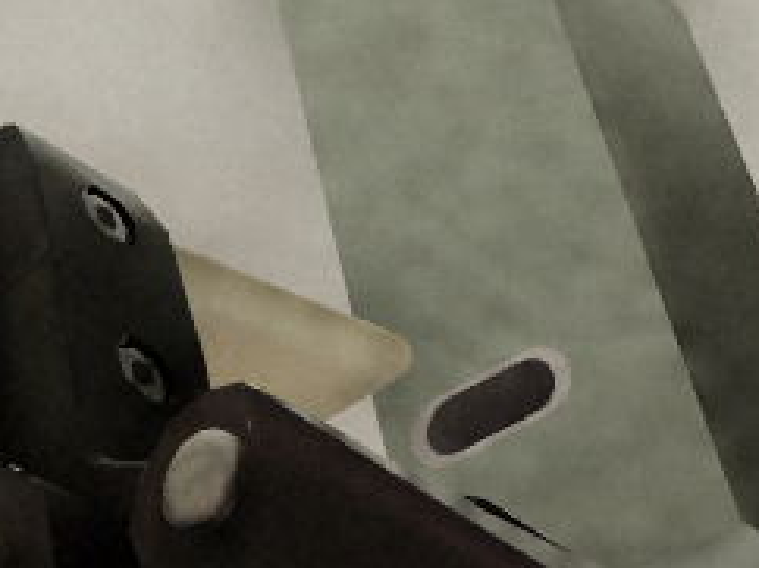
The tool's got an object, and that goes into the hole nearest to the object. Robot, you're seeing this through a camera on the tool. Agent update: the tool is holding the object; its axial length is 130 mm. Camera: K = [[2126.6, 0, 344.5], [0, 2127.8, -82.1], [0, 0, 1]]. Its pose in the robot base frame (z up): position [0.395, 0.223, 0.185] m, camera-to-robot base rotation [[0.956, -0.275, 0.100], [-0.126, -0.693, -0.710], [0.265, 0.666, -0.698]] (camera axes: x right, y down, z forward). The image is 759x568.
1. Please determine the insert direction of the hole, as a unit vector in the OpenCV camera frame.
[0.54, 0.50, 0.68]
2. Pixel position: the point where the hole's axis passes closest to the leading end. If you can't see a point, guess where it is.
[440, 371]
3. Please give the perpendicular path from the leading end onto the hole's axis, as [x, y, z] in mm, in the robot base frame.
[7.4, 3.6, 3.9]
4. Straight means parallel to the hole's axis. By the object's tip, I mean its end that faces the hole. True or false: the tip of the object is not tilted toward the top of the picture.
False
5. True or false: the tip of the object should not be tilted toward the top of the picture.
True
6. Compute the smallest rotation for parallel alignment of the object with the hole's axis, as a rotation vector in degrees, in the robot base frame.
[-5, -2, -6]
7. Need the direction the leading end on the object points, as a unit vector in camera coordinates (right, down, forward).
[0.59, 0.37, 0.71]
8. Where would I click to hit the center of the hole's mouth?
[489, 406]
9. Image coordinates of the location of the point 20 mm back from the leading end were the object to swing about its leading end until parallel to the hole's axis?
[244, 305]
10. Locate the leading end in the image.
[360, 382]
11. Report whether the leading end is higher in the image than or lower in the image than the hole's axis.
lower
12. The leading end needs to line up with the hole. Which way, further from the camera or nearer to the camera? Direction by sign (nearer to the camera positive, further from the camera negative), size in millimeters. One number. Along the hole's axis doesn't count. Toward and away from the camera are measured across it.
7.5
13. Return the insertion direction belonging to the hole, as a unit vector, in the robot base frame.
[0.44, -0.90, 0.00]
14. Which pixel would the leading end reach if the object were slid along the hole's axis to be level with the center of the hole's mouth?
[410, 415]
